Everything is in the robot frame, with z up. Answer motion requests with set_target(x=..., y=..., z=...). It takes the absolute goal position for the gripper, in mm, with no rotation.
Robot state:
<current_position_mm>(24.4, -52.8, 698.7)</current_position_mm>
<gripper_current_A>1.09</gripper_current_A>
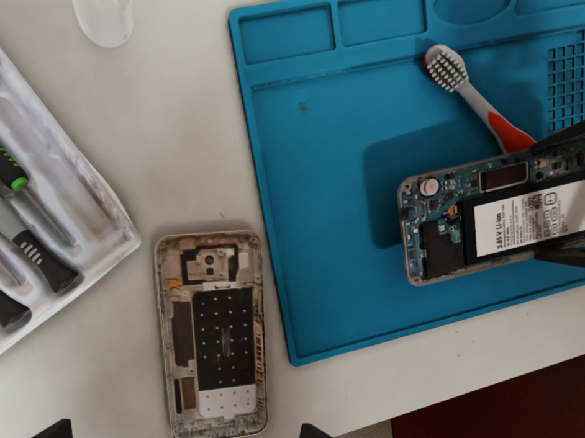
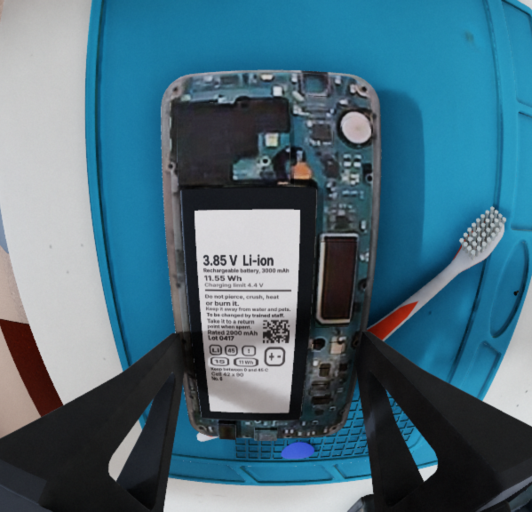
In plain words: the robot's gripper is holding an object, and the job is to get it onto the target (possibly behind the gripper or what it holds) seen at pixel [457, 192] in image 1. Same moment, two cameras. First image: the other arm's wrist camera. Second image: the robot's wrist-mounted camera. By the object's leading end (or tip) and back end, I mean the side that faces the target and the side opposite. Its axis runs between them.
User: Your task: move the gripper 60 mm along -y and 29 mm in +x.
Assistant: set_target(x=53.4, y=-112.8, z=698.7)
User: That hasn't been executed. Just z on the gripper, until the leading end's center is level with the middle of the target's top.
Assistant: set_target(x=24.4, y=-52.8, z=674.1)
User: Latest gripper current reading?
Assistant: 1.09 A
